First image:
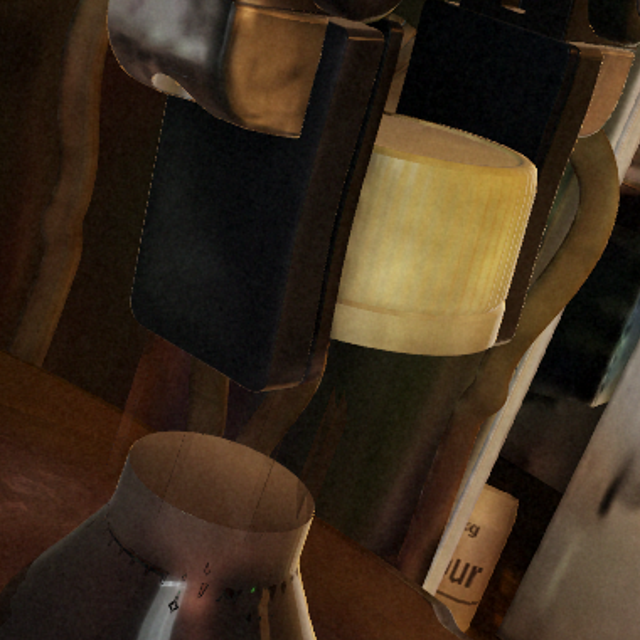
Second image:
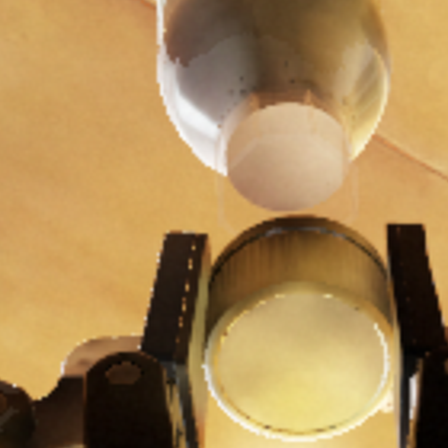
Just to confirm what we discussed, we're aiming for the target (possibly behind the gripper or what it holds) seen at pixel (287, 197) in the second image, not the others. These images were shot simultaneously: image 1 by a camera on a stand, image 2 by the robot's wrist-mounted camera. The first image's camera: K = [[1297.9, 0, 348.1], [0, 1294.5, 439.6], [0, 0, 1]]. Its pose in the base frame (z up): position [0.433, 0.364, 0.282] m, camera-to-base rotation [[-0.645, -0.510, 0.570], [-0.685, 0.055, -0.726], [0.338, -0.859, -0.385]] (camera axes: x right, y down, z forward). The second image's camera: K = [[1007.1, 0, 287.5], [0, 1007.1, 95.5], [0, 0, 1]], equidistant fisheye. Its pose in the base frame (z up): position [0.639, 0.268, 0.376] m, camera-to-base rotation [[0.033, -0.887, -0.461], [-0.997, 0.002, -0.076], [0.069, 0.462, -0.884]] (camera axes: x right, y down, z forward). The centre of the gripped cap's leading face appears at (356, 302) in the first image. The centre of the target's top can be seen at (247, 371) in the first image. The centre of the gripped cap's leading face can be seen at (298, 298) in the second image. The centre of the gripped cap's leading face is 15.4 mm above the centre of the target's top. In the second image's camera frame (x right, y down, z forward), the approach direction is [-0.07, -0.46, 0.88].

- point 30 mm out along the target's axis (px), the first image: (327, 145)
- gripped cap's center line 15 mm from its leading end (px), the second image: (300, 347)
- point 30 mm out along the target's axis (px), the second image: (300, 300)
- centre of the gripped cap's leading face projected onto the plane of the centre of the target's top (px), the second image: (292, 247)
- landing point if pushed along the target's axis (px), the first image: (312, 416)
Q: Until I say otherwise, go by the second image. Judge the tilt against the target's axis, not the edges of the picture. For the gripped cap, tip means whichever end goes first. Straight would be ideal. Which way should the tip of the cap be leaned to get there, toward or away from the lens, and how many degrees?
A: Toward the lens, 7°
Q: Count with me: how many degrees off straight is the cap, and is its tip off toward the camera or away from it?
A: 7 degrees, away from the camera.
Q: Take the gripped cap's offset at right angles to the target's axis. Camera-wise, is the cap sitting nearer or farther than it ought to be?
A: farther
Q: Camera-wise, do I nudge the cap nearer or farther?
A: nearer
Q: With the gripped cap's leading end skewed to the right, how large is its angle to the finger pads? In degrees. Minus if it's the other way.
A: -1
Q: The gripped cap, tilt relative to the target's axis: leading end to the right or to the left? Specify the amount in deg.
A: 3° right
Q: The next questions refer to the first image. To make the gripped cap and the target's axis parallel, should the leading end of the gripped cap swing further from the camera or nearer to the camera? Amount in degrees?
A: 2° further
